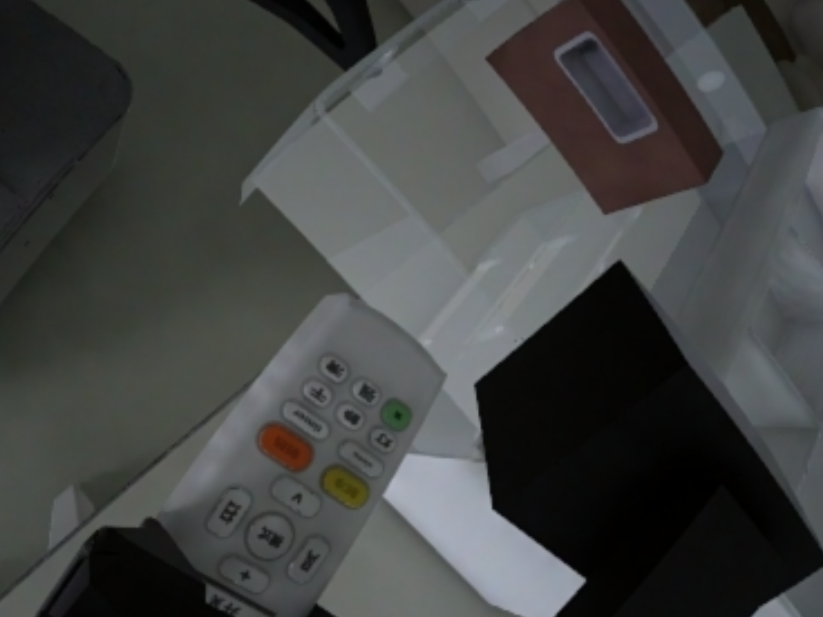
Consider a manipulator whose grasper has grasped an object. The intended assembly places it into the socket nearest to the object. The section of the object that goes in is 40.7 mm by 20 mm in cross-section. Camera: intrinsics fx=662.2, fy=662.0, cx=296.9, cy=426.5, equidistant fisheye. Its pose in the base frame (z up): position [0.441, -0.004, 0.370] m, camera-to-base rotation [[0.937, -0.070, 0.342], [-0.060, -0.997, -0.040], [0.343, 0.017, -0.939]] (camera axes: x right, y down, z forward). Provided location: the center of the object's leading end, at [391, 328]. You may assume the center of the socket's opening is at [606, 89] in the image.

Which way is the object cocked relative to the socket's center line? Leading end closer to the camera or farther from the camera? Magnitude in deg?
10.6° closer
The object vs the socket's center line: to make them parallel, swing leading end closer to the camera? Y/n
no
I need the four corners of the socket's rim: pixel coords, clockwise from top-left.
[556, 57], [592, 35], [655, 123], [617, 139]
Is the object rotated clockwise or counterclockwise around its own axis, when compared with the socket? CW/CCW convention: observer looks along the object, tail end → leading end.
clockwise
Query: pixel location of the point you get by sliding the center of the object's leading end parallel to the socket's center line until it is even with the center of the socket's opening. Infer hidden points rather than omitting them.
[607, 89]
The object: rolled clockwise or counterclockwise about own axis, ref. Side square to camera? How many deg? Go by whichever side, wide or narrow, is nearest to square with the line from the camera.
21.5° clockwise
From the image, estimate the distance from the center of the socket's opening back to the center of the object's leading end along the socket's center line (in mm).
143.6
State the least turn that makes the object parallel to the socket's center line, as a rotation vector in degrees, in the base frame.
[-5, 6, -11]
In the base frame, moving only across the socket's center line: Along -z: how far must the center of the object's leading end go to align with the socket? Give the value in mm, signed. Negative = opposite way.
0.6
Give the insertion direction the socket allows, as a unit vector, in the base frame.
[0.74, 0.67, 0.00]
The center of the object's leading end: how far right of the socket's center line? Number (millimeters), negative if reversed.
0.4
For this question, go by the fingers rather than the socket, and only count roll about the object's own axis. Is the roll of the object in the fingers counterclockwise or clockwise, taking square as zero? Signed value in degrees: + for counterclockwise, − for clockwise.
-1.8
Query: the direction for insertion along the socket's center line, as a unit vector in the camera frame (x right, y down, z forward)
[0.65, -0.72, 0.23]
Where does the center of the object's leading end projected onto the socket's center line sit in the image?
[390, 327]
